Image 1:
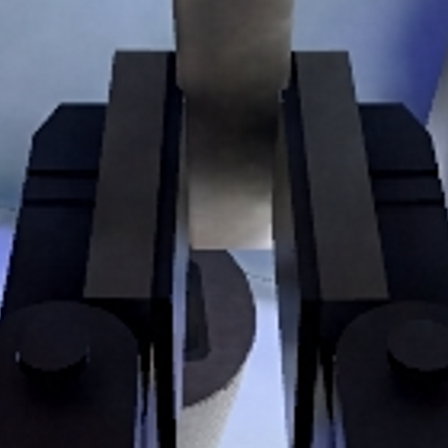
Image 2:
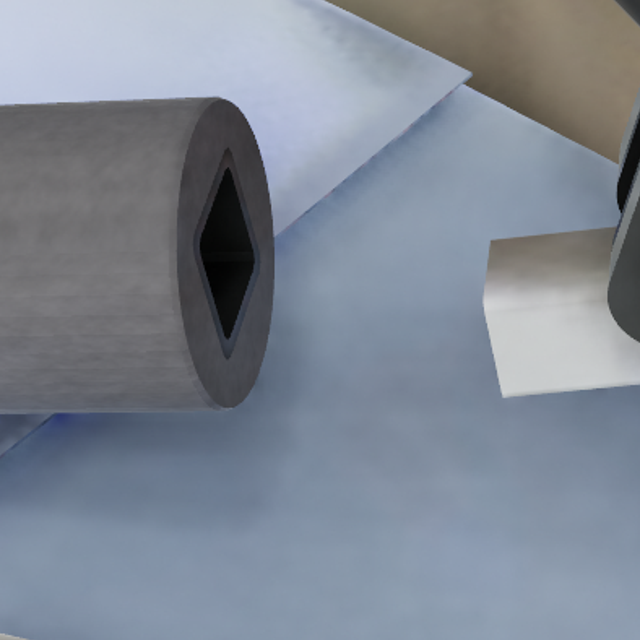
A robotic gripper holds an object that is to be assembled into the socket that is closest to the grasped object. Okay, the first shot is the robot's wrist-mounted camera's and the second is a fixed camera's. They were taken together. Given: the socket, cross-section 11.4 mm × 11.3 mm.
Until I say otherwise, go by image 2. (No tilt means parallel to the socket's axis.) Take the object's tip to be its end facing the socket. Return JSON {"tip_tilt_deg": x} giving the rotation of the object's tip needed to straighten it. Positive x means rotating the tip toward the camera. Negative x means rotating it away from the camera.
{"tip_tilt_deg": -5}
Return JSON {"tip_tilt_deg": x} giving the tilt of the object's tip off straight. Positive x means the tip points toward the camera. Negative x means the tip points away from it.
{"tip_tilt_deg": 5}
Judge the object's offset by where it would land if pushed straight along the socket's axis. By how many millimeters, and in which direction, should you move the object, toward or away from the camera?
5.1 mm away from the camera
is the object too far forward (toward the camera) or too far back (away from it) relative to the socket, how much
too far forward, 5.1 mm
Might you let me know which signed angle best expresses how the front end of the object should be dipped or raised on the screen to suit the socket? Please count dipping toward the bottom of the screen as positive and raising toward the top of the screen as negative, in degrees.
-5°
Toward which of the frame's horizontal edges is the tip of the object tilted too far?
Toward the bottom edge
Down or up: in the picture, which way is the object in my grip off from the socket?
down
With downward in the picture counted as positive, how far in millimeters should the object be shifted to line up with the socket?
-6.0 mm
